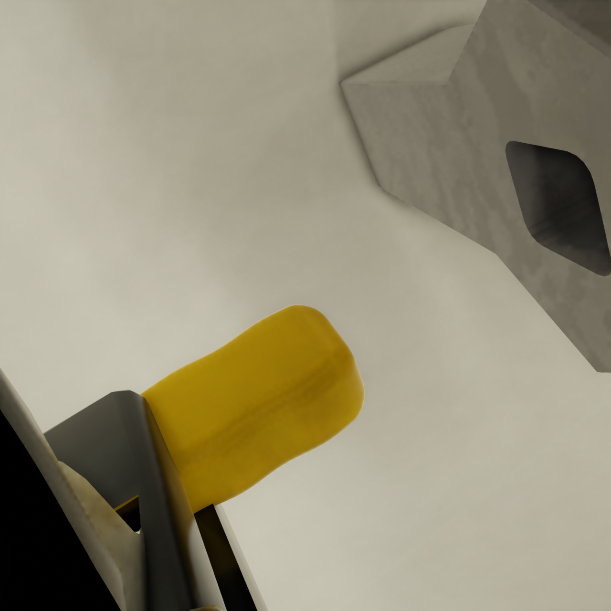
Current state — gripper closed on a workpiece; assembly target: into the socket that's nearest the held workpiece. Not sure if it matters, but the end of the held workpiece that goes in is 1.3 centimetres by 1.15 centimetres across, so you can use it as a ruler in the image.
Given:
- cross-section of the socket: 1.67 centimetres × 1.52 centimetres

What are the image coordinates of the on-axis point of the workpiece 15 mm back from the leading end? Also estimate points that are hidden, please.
[229, 416]
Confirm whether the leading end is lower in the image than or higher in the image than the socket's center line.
Lower
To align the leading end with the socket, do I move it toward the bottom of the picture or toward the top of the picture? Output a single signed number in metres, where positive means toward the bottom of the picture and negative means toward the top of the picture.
-0.003
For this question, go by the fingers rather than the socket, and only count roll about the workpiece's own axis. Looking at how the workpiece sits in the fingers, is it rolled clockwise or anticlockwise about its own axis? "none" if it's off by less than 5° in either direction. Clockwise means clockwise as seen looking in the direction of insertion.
Clockwise
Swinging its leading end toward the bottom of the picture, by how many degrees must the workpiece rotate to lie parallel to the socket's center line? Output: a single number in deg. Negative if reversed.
+3
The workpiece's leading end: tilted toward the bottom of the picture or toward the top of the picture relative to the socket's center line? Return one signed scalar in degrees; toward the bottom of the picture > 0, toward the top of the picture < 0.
-3
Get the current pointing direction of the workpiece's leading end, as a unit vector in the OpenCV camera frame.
[0.86, -0.50, 0.11]
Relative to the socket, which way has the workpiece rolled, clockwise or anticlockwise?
Clockwise
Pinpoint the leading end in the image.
[344, 347]
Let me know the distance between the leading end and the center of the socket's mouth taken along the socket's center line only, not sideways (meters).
0.029
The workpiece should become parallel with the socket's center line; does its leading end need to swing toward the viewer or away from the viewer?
Toward
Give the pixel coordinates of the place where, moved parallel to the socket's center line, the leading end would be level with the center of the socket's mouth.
[570, 230]
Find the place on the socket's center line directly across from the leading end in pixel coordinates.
[330, 321]
